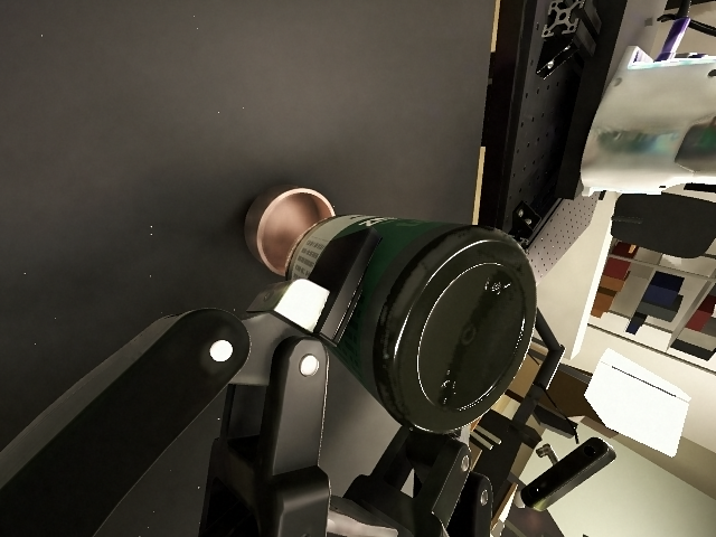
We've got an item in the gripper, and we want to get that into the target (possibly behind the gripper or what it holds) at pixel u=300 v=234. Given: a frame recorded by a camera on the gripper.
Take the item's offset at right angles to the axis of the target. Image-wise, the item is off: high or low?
Low
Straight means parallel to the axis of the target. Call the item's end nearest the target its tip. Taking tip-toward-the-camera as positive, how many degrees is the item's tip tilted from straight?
-16 degrees
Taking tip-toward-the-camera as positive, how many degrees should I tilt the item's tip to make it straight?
16 degrees
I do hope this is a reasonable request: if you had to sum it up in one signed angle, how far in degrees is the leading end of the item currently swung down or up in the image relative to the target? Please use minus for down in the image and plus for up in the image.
-2°
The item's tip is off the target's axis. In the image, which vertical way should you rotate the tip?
Up
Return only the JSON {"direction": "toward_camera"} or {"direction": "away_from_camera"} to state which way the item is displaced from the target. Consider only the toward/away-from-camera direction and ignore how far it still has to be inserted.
{"direction": "away_from_camera"}
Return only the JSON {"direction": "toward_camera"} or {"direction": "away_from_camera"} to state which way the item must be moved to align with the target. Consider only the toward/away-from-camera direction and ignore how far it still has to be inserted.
{"direction": "toward_camera"}
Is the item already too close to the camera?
No
